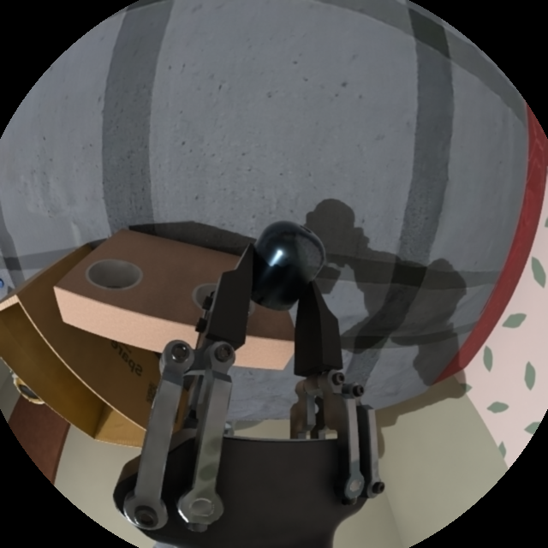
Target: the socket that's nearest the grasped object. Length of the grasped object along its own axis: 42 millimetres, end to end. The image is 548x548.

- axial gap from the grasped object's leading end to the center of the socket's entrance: 0.0217 m

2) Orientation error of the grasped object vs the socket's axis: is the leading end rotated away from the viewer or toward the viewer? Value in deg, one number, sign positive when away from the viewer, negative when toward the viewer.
2
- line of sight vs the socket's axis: 54 deg
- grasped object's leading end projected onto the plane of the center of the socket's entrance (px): (254, 317)

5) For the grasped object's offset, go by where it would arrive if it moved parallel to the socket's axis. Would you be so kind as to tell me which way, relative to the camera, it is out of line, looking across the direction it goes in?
Toward the camera

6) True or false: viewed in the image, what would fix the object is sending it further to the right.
False

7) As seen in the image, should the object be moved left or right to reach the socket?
Left
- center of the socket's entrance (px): (224, 299)
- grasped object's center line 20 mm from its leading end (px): (283, 263)

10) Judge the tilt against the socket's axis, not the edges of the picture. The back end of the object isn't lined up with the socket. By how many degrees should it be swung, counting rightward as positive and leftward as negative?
-10°

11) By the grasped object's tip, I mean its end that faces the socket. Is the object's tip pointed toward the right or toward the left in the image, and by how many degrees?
Toward the left, 10°
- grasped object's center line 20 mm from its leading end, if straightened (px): (277, 259)
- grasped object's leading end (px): (265, 290)
